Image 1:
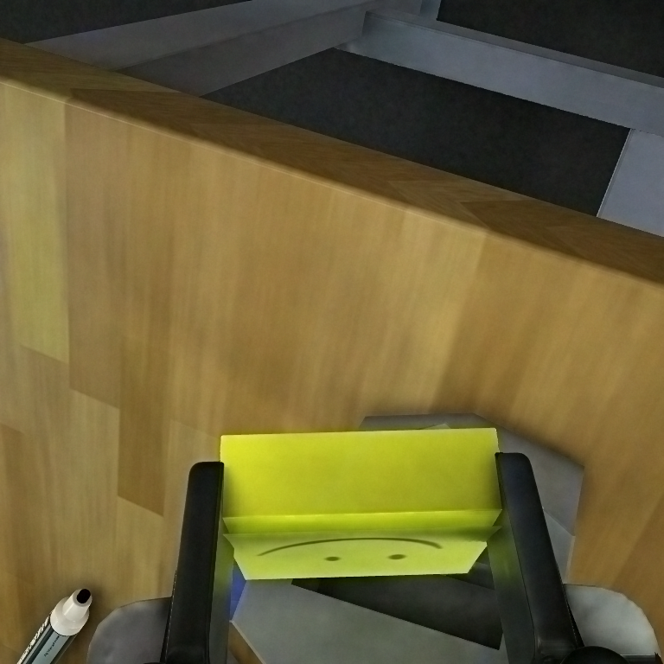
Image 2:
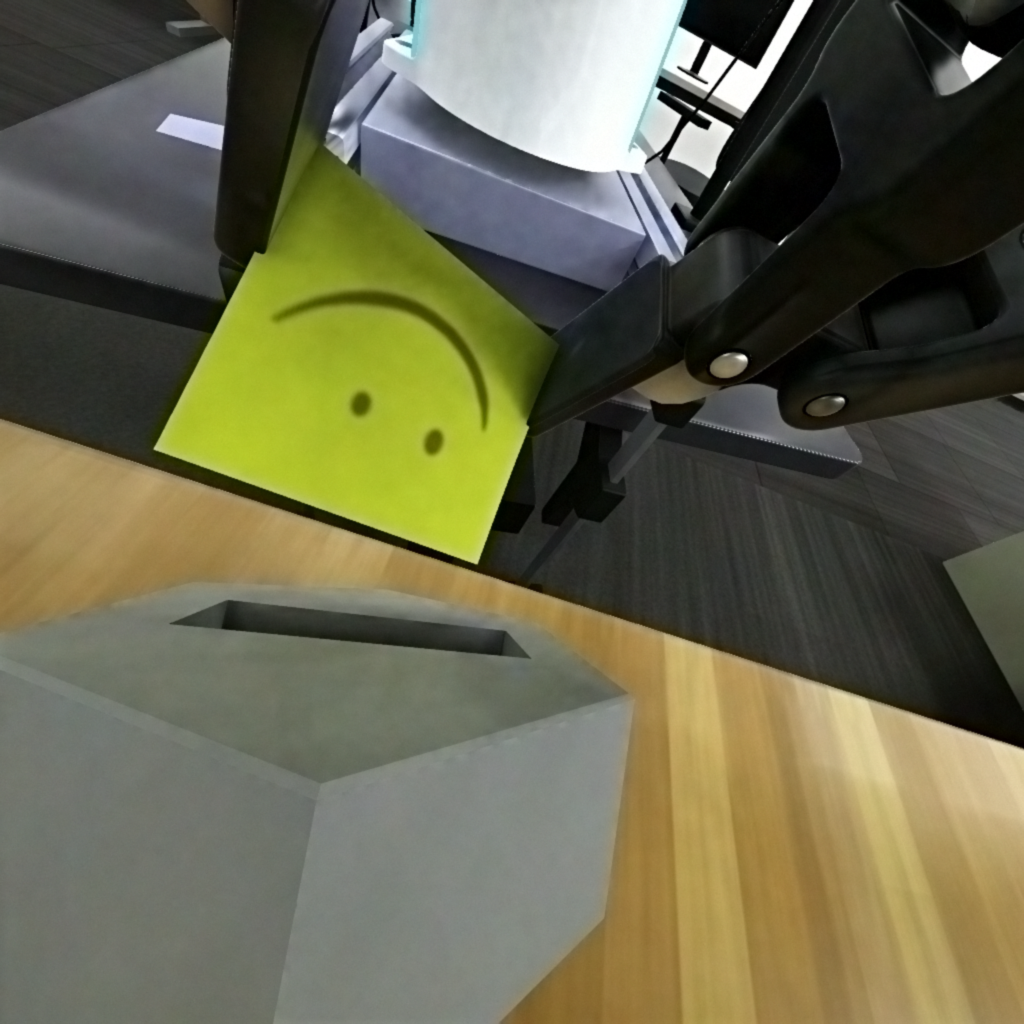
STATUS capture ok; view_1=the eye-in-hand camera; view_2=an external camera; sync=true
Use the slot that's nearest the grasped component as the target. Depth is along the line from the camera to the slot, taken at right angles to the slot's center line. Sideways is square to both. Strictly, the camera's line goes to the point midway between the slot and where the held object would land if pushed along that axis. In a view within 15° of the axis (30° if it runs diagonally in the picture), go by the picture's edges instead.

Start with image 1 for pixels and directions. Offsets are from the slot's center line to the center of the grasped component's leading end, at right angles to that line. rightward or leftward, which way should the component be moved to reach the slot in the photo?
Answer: rightward
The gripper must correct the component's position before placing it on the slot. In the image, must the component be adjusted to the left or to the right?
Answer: To the right
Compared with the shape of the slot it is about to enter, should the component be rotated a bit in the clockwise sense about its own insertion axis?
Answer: Yes
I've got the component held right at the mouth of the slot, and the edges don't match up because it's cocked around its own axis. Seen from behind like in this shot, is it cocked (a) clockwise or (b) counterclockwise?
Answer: b
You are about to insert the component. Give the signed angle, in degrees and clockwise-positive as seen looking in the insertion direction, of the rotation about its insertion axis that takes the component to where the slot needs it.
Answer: +20°
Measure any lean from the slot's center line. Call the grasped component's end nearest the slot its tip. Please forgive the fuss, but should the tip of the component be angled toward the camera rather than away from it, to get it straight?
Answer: Yes
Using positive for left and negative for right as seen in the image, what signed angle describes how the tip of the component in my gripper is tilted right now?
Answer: 9°
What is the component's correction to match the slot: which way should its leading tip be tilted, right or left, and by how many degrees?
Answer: Right, 9 degrees
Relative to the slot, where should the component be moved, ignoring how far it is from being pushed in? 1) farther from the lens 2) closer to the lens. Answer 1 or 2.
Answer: 2
